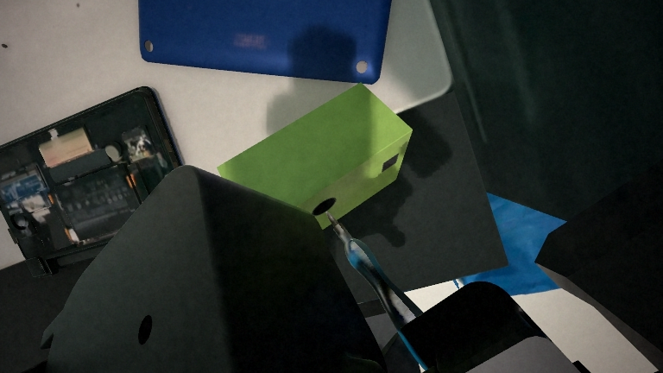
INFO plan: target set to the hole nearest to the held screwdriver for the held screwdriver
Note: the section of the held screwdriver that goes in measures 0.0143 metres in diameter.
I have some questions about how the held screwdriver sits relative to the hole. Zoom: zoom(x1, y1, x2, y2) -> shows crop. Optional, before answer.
zoom(280, 180, 390, 290)
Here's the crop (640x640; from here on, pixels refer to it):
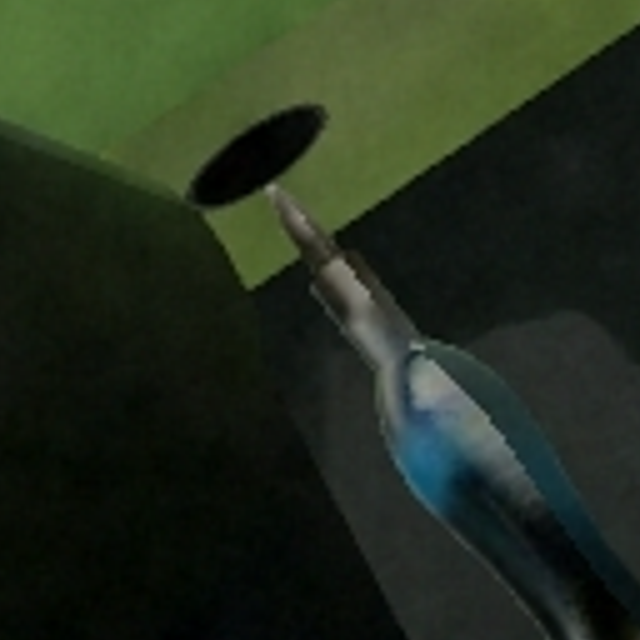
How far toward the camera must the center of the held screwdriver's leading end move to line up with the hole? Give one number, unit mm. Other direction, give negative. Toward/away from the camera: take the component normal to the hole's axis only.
-2
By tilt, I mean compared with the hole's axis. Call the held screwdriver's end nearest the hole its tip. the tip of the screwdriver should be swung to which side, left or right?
right
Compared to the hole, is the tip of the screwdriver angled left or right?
Left.
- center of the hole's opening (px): (257,159)
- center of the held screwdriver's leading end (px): (269,185)
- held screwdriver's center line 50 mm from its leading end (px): (567,580)
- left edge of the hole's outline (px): (195,203)
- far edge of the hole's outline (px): (271,179)
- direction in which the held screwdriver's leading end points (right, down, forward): [-0.59, -0.74, 0.31]
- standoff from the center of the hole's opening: 4 mm
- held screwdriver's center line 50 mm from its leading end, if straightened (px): (554,594)
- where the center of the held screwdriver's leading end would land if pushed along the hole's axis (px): (249,157)
